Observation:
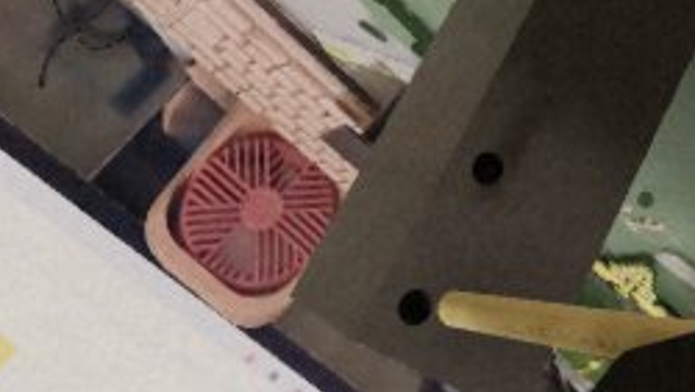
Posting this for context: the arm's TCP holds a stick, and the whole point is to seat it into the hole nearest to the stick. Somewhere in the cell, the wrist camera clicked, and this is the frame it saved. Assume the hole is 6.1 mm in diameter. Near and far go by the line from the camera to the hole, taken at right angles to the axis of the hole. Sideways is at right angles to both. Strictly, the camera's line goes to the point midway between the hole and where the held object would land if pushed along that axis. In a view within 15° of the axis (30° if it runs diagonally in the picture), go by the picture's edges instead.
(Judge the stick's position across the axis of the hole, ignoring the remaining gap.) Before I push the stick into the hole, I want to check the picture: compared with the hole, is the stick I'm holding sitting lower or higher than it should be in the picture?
higher
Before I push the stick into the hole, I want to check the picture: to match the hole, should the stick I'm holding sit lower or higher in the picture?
lower
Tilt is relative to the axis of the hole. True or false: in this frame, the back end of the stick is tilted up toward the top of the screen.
True
